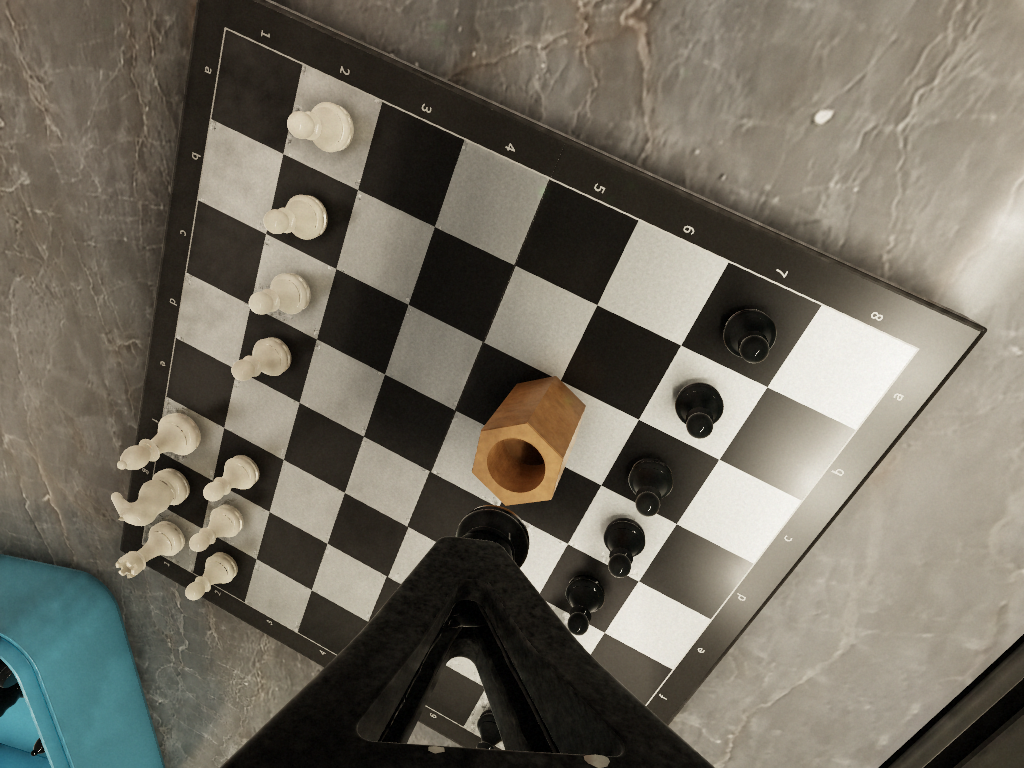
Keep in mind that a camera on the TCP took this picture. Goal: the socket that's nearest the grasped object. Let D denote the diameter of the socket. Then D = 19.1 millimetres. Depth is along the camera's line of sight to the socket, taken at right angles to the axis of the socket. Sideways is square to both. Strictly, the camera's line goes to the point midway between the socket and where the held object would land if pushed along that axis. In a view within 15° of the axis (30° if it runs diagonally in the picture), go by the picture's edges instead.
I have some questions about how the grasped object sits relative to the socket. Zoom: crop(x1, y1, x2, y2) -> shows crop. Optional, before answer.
crop(380, 390, 730, 740)
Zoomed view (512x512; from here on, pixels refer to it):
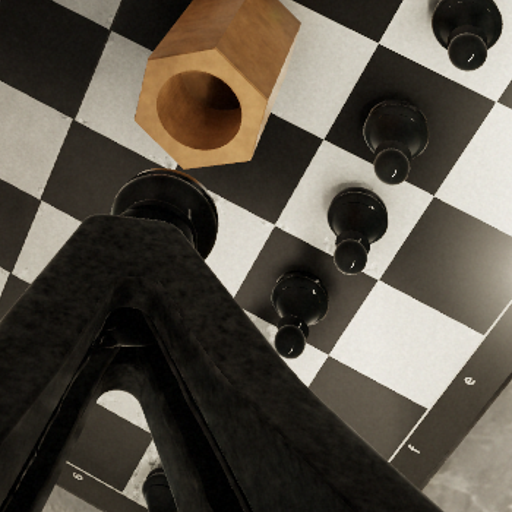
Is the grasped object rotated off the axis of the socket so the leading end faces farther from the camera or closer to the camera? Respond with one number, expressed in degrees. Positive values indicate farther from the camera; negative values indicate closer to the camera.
0
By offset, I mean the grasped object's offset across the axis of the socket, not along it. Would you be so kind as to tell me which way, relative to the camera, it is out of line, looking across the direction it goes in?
Toward the camera
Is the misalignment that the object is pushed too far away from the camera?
No
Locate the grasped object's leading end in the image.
(170, 210)
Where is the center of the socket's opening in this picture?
(198, 111)
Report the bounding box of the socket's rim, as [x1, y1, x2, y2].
[156, 70, 241, 150]
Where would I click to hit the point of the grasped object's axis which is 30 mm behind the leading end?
(110, 330)
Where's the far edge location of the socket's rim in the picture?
(181, 143)
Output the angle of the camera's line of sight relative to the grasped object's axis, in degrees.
38°
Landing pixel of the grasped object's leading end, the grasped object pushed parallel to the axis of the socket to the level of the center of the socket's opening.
(225, 104)
